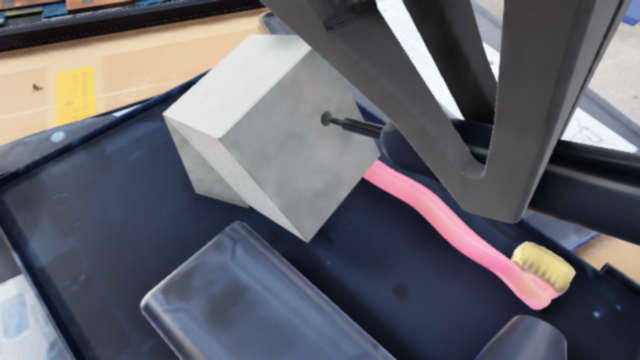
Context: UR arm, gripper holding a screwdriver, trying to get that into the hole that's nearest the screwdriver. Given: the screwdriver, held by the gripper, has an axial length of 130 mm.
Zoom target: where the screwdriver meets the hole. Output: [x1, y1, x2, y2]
[310, 60, 410, 160]
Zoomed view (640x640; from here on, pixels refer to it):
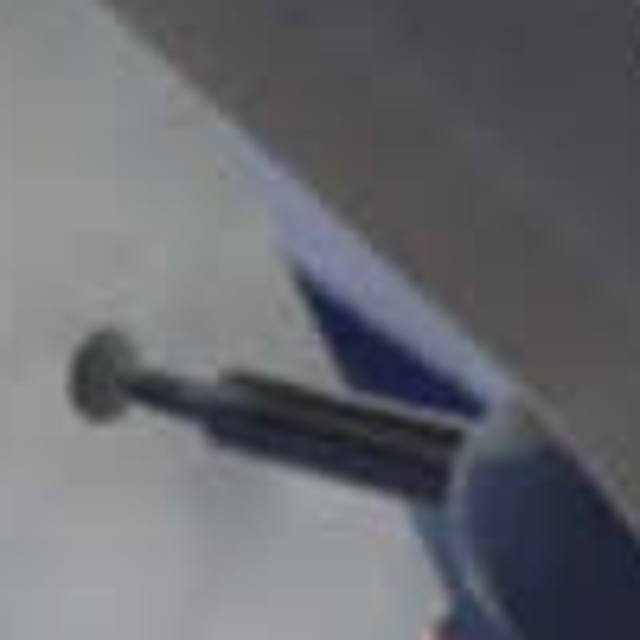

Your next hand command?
It's lined up and straight, so push it straight in.

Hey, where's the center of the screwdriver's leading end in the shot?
[117, 380]

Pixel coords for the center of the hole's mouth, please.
[106, 375]

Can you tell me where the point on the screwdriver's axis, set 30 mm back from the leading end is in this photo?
[506, 481]

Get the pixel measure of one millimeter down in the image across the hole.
16.6

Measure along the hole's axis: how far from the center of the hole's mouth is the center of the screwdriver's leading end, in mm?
1.1 mm

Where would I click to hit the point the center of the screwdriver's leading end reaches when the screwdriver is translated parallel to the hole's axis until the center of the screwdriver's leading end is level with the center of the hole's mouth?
[105, 377]
